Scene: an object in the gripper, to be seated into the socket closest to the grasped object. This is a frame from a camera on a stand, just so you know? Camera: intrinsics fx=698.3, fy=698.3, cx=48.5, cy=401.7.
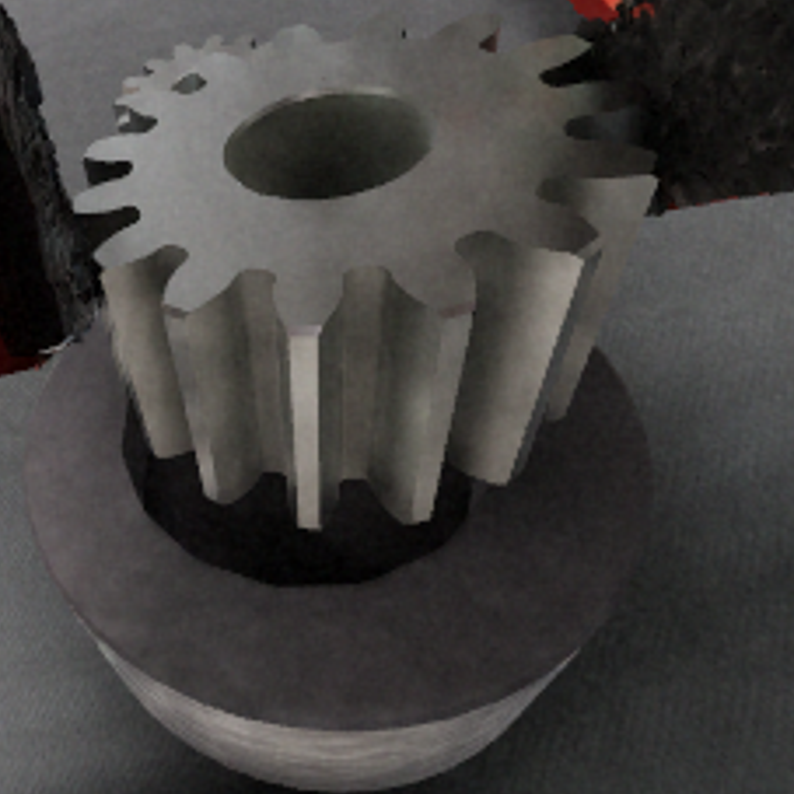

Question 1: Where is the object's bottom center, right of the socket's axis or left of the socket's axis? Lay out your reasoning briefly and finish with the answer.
Bottom at (325, 354), socket at (292, 421)
Gap along the axis ≈ 15.1 mm
Pushed straight in, it lands at (323, 433)
Its miss has a component of 30.4 px right
Scale that way ≈ 8.65 px/mm
Offset = 30.4 / 8.65 = 3.5 mm
Final answer: right
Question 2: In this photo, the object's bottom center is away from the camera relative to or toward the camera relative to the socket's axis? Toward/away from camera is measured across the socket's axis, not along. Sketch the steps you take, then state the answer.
Bottom at (325, 354), socket at (292, 421)
Gap along the axis ≈ 15.1 mm
Pushed straight in, it lands at (323, 433)
Its miss has a component of 11.5 px toward the camera
Scale that way ≈ 6.74 px/mm
Offset = 11.5 / 6.74 = 1.7 mm
Final answer: toward
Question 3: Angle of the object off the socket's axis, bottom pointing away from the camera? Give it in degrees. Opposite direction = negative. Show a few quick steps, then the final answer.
If it were straight, the object would be seen about 39° from end-on
It's seen about 43° from end-on
Its top leans 43 - 39 = 4° away from the camera, so its bottom points toward the camera
Final answer: -4
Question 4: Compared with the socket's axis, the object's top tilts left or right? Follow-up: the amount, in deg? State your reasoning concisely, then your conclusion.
Bottom at (325, 354)
20 mm back along its center line: (324, 194)
If it were straight, that would be at (328, 201)
The difference has a component of 3.9 px left
At about 12.85 px/mm, that's 3.9 / 12.85 = 0.3 mm
Its top leans asin(0.3 / 20) = 1° that way, so its bottom points right
Final answer: left, 1 degree
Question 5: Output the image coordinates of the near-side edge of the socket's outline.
(291, 588)
